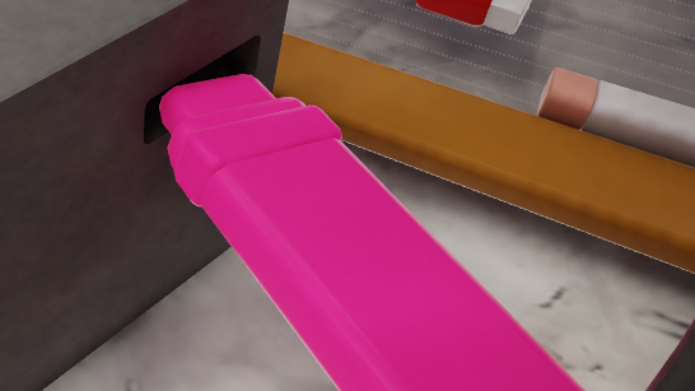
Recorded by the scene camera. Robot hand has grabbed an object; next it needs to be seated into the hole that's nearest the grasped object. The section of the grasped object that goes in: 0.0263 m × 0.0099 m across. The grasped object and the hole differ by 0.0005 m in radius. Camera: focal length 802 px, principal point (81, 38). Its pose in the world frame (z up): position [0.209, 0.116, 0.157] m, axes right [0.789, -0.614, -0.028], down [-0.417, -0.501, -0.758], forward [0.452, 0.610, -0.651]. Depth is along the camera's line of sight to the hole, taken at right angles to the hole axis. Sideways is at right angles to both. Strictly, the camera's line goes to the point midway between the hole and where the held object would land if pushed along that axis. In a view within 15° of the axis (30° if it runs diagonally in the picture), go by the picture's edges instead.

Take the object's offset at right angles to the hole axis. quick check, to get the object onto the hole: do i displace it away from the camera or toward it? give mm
away from the camera, 3.2 mm
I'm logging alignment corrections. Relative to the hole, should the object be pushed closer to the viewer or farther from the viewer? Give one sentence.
It should be pushed farther from the viewer.
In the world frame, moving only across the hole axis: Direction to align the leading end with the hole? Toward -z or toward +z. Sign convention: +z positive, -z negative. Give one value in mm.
-2.3
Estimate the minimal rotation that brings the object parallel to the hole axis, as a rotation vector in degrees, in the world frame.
[-1, 0, 12]
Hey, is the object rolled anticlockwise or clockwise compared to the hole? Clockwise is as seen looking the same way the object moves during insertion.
clockwise
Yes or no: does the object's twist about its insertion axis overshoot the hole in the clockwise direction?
Yes
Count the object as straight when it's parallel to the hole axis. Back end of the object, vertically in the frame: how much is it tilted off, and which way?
9.8°, down
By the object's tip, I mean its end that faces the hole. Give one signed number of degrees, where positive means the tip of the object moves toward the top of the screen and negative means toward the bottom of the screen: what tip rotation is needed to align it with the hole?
-9.8
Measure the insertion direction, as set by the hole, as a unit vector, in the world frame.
[0.00, 1.00, 0.00]
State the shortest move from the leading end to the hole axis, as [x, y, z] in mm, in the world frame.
[2.3, 0.0, -2.3]
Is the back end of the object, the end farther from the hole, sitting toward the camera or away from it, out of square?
Toward the camera
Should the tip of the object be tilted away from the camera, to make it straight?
No
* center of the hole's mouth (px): (203, 88)
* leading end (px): (202, 90)
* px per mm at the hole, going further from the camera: 2.8
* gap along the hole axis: 1.7 mm
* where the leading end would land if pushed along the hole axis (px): (195, 84)
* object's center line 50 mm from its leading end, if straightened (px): (473, 298)
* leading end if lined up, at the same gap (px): (210, 93)
